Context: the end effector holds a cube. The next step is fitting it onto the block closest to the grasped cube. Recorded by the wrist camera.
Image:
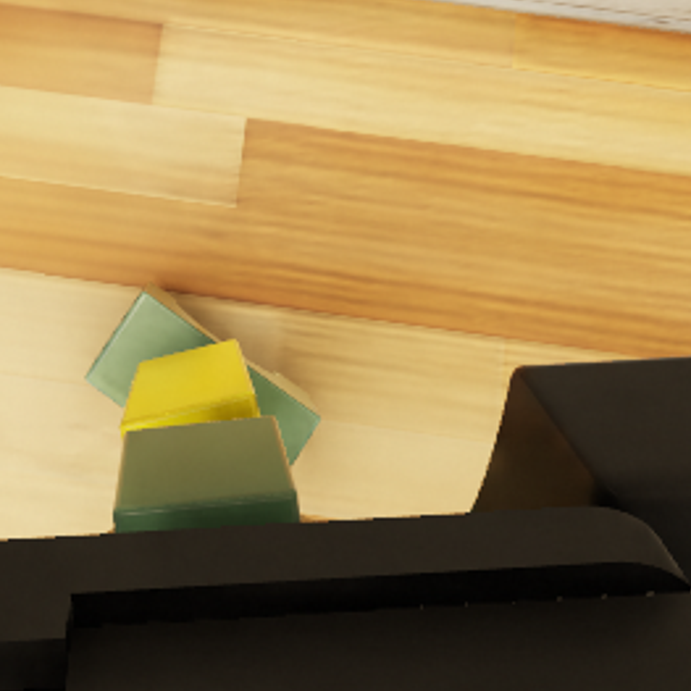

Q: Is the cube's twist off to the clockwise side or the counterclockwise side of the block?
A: clockwise
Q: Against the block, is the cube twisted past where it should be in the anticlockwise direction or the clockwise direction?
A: clockwise
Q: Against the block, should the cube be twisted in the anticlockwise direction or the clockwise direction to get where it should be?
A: anticlockwise
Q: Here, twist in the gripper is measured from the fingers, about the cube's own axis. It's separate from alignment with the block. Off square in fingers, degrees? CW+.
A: -3°
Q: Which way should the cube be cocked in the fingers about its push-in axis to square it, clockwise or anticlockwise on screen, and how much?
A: clockwise, 3°
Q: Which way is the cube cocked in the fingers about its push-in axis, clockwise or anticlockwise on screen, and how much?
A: anticlockwise, 3°
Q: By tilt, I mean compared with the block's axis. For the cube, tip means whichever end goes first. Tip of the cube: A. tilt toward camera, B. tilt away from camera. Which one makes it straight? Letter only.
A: B
